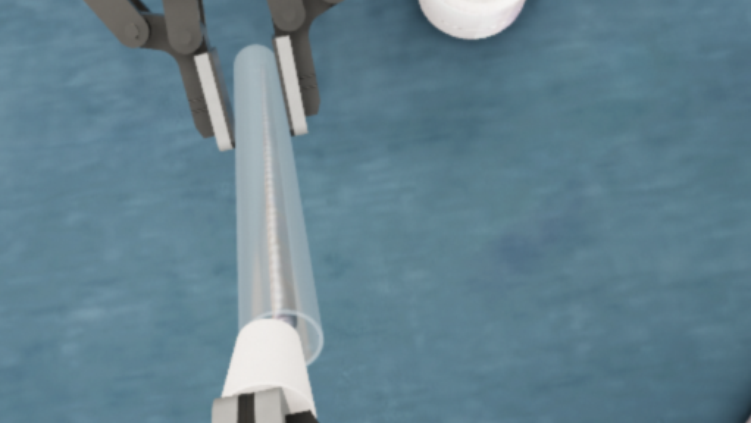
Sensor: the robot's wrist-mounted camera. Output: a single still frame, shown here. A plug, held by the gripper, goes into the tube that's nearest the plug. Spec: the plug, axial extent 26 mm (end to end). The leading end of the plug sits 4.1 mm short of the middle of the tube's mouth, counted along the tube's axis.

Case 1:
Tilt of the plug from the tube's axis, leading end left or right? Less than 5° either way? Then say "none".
none
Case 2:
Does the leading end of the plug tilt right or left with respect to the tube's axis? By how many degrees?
4° right
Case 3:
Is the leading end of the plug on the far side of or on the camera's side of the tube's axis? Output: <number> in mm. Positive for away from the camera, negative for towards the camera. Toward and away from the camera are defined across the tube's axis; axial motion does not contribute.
-5
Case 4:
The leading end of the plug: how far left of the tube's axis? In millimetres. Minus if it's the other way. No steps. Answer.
3
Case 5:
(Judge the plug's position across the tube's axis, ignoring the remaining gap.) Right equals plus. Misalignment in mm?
-3 mm
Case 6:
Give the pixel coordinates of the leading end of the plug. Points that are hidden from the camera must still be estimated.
[268, 342]
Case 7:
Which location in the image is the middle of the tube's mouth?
[281, 344]
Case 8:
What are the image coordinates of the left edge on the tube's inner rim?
[243, 347]
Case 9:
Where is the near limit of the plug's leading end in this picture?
[266, 316]
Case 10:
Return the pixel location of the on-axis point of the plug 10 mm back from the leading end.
[267, 370]
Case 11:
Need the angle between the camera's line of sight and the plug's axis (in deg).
39
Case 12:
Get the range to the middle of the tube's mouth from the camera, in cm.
18.3 cm
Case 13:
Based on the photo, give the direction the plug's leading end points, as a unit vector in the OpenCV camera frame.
[-0.02, -0.51, 0.86]
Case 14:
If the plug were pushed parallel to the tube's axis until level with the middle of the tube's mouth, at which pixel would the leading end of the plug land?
[267, 330]
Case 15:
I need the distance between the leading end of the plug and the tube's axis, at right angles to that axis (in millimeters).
6
